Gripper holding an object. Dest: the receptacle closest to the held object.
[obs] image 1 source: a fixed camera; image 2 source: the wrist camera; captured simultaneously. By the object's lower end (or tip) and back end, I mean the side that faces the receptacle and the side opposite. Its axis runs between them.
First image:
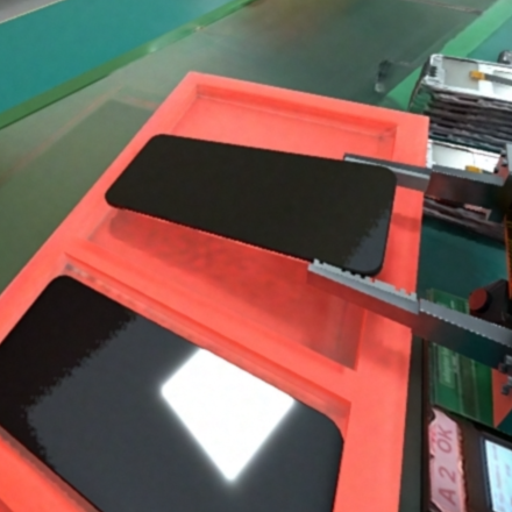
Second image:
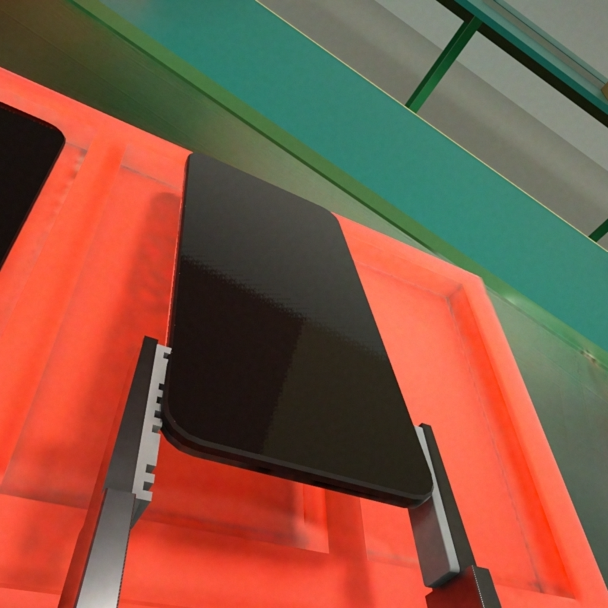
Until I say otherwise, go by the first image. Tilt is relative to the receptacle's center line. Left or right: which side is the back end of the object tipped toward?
Left
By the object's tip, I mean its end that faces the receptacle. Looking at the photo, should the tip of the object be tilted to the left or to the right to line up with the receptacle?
To the left.
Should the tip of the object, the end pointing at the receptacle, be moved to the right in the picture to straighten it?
No
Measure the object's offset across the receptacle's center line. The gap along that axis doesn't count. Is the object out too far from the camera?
Yes
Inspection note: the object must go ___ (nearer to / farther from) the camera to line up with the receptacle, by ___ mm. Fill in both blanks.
Nearer to, 15.6 mm
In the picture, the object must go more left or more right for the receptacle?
More left
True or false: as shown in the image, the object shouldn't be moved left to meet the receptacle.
False
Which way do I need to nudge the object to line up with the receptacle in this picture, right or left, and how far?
Left, 9.8 mm
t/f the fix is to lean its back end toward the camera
true
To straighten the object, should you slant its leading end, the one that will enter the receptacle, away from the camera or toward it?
away
